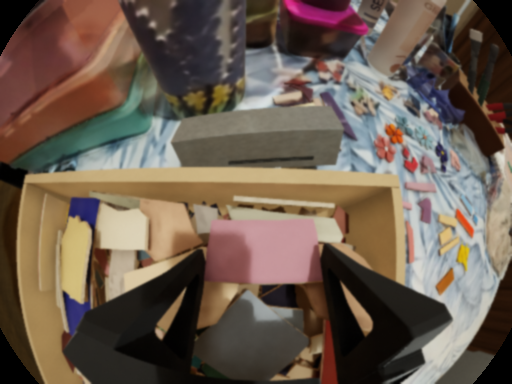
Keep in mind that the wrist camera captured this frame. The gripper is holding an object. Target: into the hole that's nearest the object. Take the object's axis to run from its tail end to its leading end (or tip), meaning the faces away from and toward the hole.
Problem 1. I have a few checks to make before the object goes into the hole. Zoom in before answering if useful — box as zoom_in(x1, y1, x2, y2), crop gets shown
zoom_in(170, 110, 390, 330)
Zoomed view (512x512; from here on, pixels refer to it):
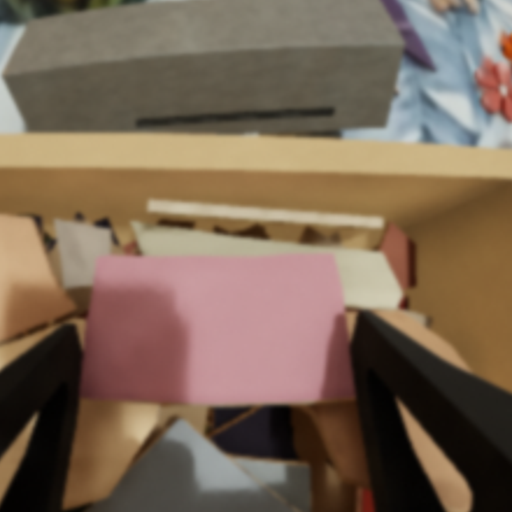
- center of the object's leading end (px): (215, 257)
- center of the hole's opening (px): (234, 116)
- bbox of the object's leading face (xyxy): [97, 251, 333, 260]
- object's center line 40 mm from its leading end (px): (216, 396)
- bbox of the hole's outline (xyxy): [134, 107, 334, 128]
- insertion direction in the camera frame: [0.01, -0.78, 0.62]
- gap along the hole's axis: 52.7 mm
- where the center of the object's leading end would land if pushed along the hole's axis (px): (214, 128)
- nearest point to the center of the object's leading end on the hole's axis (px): (241, 247)
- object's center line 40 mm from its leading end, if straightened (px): (215, 395)

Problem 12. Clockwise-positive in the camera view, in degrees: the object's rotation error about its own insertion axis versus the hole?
4°

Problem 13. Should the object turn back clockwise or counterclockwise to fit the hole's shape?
counterclockwise

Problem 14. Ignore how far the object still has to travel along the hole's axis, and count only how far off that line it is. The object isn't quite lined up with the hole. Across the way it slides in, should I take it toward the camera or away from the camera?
toward

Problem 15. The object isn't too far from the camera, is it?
Yes, it is.
